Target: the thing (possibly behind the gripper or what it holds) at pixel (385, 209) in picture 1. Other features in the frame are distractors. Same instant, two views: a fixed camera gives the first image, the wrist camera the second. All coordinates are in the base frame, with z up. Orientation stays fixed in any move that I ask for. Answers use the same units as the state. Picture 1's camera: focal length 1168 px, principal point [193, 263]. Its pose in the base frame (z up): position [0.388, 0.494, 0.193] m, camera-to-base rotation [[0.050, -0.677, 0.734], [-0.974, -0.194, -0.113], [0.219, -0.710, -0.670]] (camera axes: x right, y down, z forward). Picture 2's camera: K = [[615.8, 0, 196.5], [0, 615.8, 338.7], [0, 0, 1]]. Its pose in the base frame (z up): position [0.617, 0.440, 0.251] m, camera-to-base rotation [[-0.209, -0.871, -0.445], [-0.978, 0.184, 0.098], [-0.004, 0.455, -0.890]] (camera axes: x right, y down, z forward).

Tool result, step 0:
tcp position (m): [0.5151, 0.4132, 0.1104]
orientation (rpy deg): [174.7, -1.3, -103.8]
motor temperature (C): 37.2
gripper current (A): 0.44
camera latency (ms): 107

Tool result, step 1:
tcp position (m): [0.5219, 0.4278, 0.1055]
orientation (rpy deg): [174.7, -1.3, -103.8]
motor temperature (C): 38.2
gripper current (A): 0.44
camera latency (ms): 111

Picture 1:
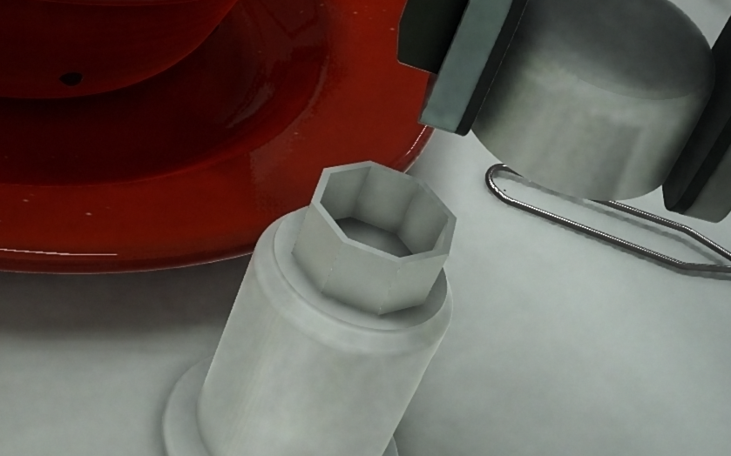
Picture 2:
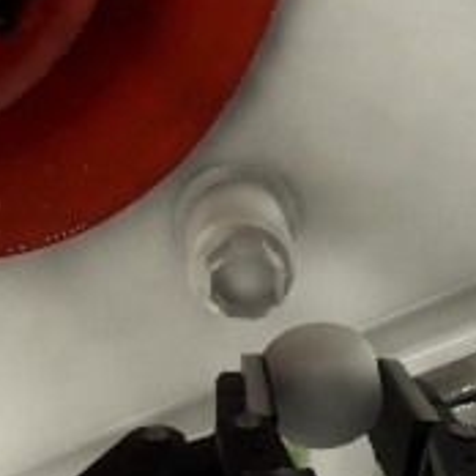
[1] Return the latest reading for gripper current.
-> 0.44 A
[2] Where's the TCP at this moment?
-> [0.5219, 0.4278, 0.1055]
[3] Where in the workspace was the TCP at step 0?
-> [0.5151, 0.4132, 0.1104]
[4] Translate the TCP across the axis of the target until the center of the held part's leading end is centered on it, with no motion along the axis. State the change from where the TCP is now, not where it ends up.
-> [0.0143, 0.0147, 0.0000]
